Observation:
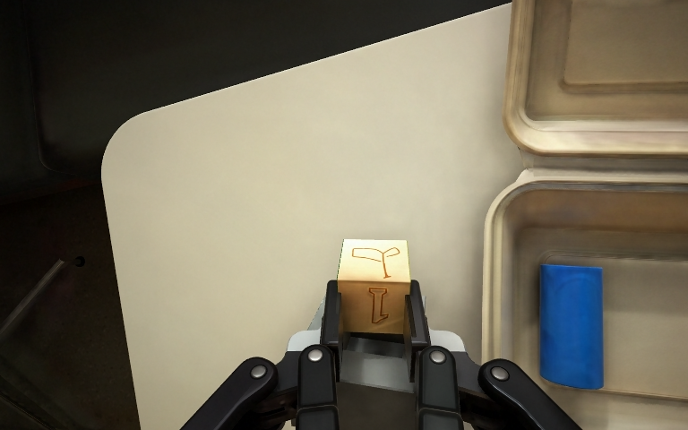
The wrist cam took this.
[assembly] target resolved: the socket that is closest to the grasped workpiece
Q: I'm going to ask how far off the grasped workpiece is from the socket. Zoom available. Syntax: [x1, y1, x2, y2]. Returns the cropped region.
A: [250, 190, 430, 370]
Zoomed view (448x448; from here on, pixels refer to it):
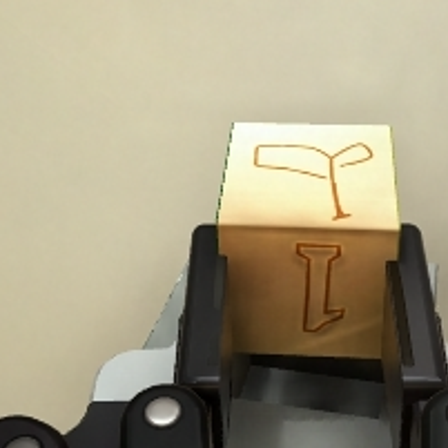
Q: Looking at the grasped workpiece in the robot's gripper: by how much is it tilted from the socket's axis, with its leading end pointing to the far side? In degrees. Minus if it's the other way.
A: 8.4
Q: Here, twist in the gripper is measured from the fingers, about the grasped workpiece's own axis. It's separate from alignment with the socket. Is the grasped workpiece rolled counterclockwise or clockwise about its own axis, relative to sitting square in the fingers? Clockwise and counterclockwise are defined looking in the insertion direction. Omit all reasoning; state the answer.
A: clockwise
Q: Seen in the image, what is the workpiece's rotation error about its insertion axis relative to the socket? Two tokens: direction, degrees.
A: anticlockwise 8.2
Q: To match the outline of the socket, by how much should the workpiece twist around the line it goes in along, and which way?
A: Clockwise, 8.2°.
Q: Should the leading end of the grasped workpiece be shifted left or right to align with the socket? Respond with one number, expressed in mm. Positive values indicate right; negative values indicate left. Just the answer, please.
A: -0.3
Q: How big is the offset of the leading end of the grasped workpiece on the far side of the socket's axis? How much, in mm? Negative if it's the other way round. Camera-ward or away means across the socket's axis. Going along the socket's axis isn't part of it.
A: -0.1
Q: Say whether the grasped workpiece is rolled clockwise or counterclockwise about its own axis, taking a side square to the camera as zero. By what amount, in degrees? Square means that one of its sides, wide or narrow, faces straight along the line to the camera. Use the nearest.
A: clockwise, 1.5°
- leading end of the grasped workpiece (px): (309, 297)
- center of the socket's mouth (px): (307, 352)
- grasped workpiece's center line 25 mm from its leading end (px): (309, 192)
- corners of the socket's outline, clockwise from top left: (248, 296), (394, 314), (379, 419), (211, 394)
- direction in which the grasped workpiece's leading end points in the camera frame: [0.04, 0.87, 0.50]
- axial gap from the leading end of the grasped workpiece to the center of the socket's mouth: 12.9 mm
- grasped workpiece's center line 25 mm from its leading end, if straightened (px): (309, 181)
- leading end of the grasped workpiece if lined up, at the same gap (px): (307, 296)
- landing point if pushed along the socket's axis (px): (309, 352)
